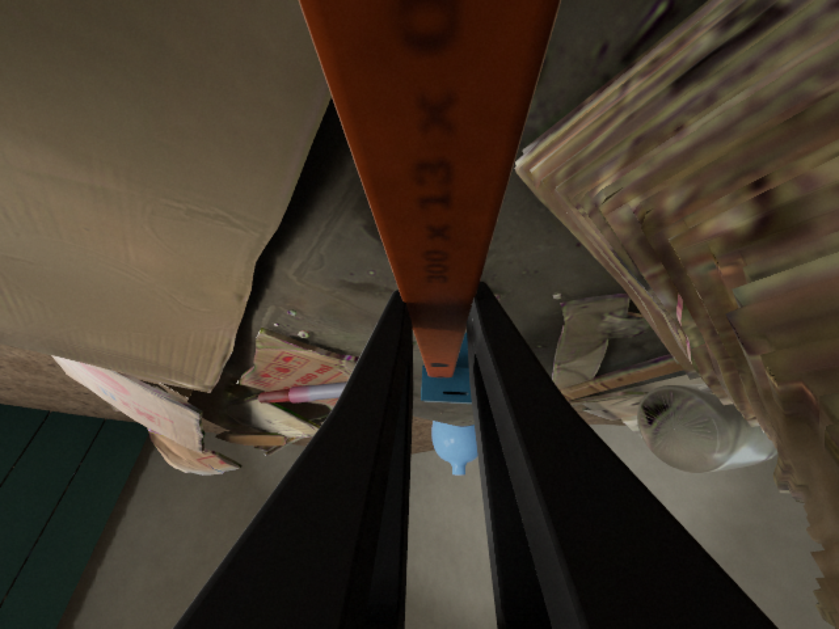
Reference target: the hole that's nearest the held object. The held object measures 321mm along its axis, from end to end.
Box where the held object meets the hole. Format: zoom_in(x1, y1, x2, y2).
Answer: zoom_in(370, 310, 510, 450)
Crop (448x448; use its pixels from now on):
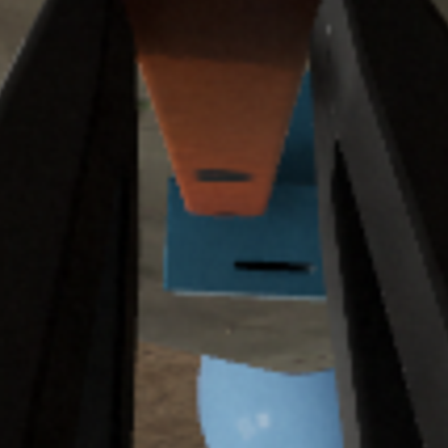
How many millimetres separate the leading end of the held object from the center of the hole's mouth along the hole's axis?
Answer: Can't tell exactly when looking along the axis: probably 0 to 9 mm. A look from the side would settle it.
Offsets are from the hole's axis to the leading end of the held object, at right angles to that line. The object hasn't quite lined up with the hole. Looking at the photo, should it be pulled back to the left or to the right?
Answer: It should be pulled back to the right.
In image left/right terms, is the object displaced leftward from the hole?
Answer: Yes
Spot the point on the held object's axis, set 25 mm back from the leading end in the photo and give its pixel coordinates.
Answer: (225, 197)
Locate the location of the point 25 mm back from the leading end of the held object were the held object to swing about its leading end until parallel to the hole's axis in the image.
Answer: (224, 200)
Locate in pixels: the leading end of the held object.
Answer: (226, 214)
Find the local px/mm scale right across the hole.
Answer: 5.3
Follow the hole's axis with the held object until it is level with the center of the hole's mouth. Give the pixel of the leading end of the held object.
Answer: (226, 215)
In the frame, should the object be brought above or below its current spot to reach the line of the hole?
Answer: Below
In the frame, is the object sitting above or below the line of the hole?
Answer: Above
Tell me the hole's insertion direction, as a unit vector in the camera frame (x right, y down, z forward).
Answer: [0.07, 0.29, 0.95]
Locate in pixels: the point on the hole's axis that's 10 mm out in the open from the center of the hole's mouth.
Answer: (277, 264)
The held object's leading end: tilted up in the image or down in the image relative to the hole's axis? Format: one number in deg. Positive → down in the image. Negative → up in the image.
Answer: 1
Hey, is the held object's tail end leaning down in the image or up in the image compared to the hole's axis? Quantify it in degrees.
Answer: 1 degree up
